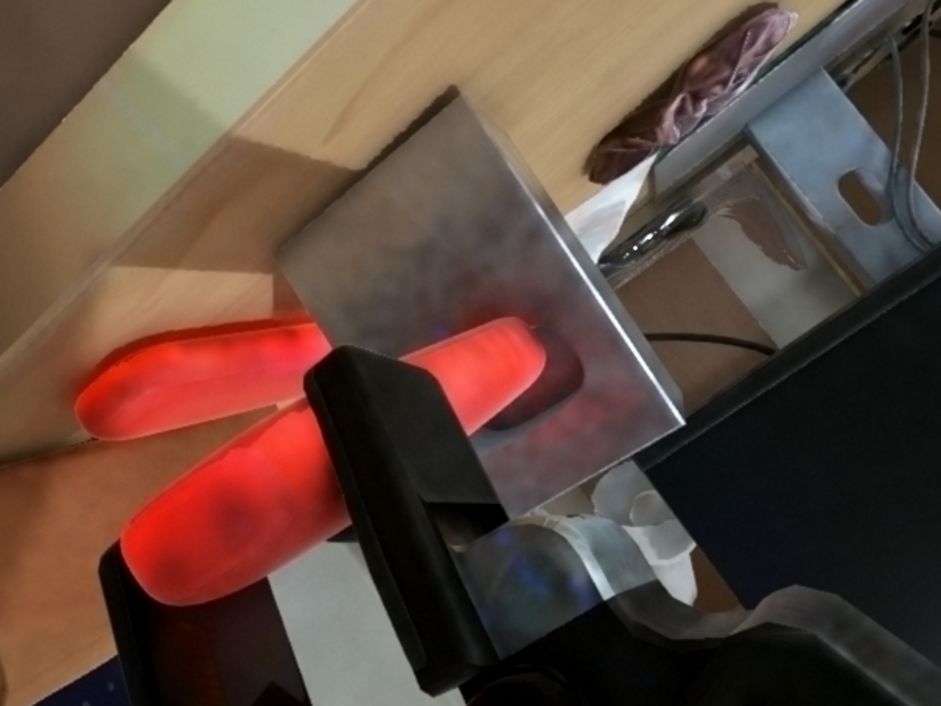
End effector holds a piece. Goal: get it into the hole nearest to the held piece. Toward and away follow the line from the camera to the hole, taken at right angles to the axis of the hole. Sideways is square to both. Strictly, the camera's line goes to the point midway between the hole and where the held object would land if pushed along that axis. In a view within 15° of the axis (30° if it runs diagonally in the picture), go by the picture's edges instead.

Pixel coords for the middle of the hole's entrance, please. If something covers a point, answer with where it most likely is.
(499, 395)
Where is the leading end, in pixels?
(468, 381)
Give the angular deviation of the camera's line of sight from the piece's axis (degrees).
18.2°
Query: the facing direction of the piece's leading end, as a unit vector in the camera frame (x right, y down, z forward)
[0.28, -0.15, 0.95]
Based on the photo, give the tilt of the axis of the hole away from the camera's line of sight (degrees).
17.0°
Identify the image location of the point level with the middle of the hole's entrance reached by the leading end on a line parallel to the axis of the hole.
(475, 377)
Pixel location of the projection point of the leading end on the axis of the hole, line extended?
(493, 399)
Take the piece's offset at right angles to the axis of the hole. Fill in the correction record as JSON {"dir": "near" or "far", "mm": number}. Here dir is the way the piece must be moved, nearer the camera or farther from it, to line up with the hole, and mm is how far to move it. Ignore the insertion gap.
{"dir": "near", "mm": 3}
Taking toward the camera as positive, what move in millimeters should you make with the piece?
3 mm
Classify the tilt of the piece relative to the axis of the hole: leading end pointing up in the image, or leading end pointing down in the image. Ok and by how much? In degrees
Up, 1.2°
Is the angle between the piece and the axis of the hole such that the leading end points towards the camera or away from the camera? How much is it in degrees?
Away, 0.3°
